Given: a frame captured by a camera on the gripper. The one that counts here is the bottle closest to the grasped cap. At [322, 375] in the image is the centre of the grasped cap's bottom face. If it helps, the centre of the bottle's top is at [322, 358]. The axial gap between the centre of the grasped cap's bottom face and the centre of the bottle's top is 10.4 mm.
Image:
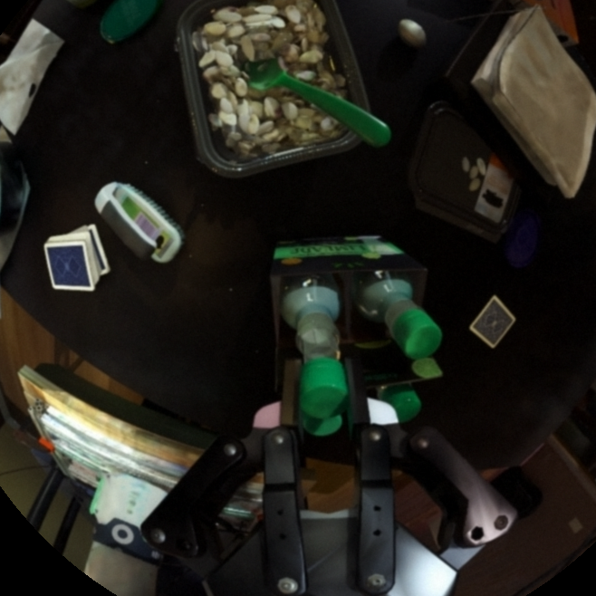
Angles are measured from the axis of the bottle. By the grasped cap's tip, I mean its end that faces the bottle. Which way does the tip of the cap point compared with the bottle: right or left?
Right
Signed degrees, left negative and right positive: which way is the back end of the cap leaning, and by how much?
-4.9°
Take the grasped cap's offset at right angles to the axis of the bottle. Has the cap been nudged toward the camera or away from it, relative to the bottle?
Away from it
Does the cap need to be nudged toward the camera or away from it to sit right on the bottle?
Toward it
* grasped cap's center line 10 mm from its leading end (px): [323, 389]
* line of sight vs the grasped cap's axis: 42.0°
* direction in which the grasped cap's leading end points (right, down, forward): [-0.04, -0.30, 0.95]
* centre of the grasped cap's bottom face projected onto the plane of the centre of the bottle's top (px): [320, 363]
